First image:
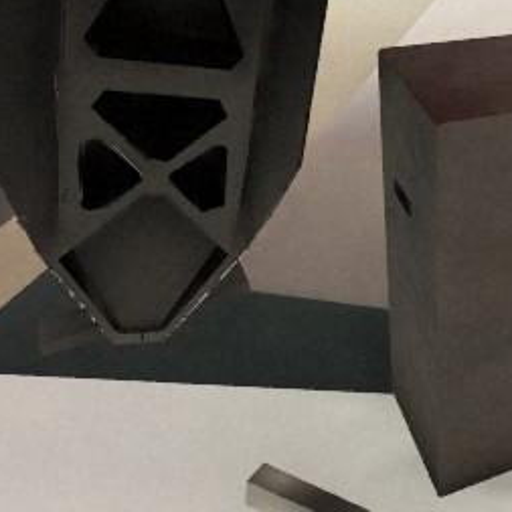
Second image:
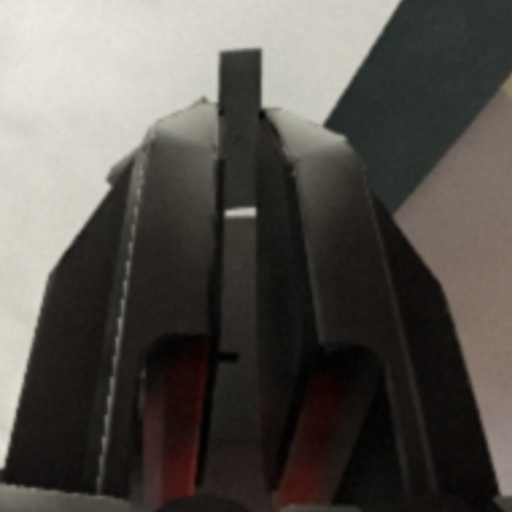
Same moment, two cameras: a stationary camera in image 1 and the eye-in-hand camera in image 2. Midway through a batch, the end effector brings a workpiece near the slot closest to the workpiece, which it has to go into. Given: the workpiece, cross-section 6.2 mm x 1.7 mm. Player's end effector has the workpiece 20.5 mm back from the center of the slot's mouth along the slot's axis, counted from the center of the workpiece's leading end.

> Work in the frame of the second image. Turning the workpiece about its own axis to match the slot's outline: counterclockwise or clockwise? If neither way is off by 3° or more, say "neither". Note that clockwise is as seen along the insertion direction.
clockwise
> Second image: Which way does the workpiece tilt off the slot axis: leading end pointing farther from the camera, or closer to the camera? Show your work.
If it were straight, the workpiece would be seen about 63° from end-on
It's seen about 68° from end-on
Its rear end leans 68 - 63 = 5° farther from the camera, so its leading end points closer to the camera
=> closer
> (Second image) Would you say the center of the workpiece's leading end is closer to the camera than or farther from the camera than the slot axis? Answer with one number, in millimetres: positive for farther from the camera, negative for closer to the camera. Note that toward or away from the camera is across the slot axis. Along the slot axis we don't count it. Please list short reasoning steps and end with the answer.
The second image: leading end at (238, 207), slot at (214, 356)
The first image: leading end at (246, 275), slot at (401, 196)
Let g be the gap along the axis, d the offset away from the second image's camera, and s the offset to the right in the second image
s ≈ 2.8 mm
In the second image it looks 21.8 mm out along the axis: 0.78 g + 0.62 d - 0.01 s = 21.8
In the first image it looks 6.3 mm across the axis (down is positive): 0.83 d - 0.55 s = 6.3
Solving: g = 20.5 mm, d = 9.4 mm
=> 9.4
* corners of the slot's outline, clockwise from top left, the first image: (393, 176), (409, 201), (410, 218), (394, 192)
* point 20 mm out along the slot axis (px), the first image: (244, 227)
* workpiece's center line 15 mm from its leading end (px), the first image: (119, 315)
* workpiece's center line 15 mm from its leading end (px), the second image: (238, 108)
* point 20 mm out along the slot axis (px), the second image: (217, 241)
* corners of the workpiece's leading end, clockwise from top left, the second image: (216, 206), (257, 204), (259, 208), (218, 211)
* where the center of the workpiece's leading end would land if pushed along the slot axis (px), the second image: (234, 321)
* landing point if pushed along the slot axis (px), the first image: (397, 241)
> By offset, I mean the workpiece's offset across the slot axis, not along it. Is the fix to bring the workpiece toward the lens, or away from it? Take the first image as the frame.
Toward the lens, 7.7 mm.
